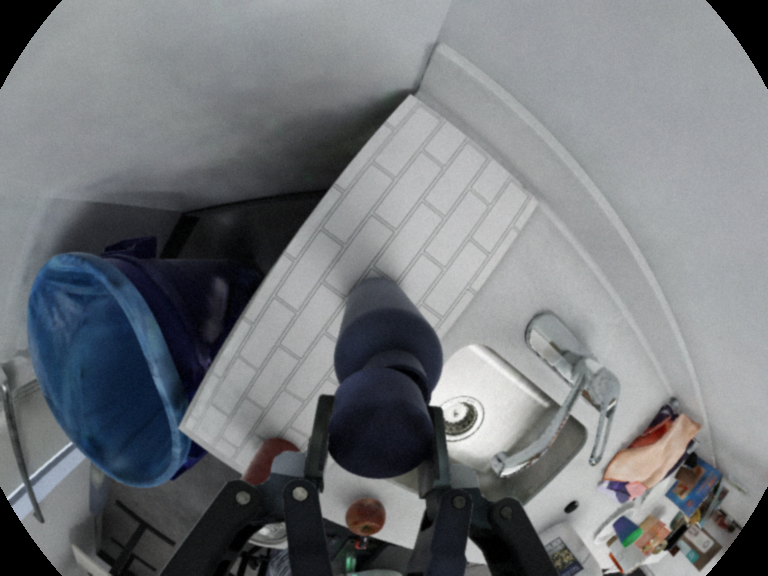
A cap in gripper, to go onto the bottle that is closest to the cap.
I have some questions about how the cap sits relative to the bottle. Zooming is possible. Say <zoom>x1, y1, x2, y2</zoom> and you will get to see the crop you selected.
<zoom>230, 330, 410, 510</zoom>
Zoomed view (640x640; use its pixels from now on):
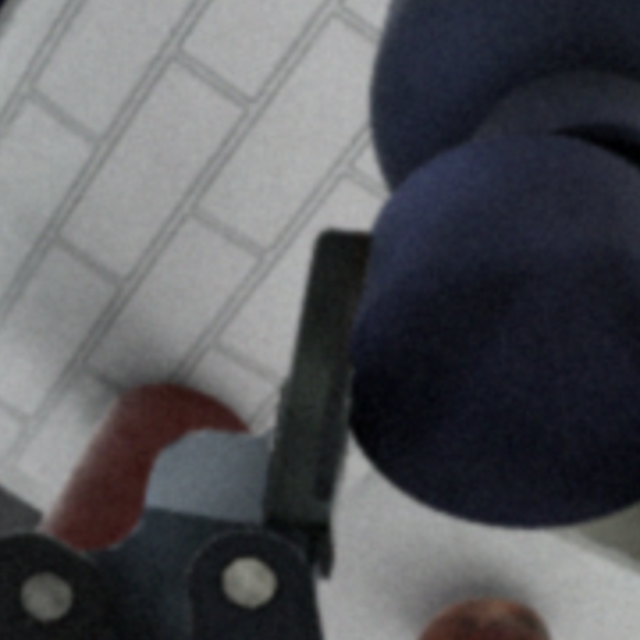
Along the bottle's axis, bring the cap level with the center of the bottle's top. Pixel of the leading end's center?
(521, 226)
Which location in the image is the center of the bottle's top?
(592, 238)
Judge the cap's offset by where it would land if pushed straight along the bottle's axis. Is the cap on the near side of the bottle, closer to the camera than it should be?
Yes
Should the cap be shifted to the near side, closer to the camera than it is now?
No
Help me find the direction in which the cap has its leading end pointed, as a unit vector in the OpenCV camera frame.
[-0.05, -0.17, 0.98]
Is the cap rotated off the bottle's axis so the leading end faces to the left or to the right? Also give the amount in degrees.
1.1° right
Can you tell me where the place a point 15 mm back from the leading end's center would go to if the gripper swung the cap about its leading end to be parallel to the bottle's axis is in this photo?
(532, 339)
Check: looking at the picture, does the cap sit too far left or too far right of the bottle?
Too far left
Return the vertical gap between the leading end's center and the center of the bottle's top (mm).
13
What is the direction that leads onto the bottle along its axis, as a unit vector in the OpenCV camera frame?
[-0.07, -0.15, 0.99]
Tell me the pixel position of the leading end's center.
(526, 274)
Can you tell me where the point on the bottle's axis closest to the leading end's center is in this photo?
(603, 286)
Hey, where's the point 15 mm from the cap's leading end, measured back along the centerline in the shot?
(530, 340)
